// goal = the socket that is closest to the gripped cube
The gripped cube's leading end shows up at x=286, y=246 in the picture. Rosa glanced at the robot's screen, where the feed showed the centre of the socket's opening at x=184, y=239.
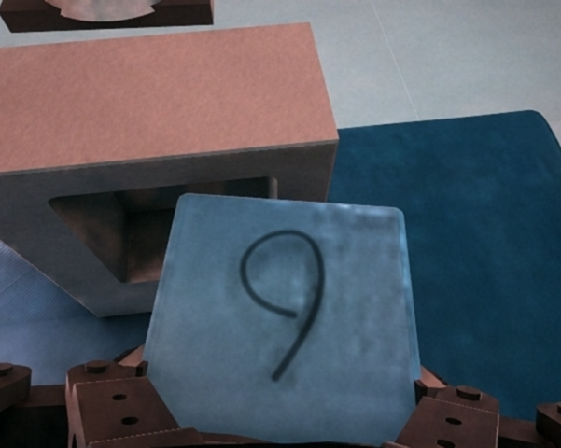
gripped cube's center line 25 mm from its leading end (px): x=282, y=311
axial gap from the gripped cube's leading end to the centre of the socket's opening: 9.4 mm
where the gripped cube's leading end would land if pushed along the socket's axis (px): x=282, y=225
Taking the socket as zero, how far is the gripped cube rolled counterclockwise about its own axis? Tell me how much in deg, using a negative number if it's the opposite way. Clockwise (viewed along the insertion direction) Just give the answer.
-2
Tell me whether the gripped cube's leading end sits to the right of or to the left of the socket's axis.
right
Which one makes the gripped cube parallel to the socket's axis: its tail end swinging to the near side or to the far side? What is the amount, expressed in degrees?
near side, 1°
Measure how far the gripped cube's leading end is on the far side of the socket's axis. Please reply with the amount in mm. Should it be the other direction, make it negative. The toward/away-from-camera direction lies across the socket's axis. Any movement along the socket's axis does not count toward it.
-4.9
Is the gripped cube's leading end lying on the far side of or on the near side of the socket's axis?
near side
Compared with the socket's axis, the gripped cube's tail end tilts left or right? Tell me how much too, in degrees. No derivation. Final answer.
left, 10°
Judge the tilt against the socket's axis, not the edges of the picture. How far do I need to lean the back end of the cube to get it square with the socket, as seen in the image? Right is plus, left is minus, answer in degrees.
10°
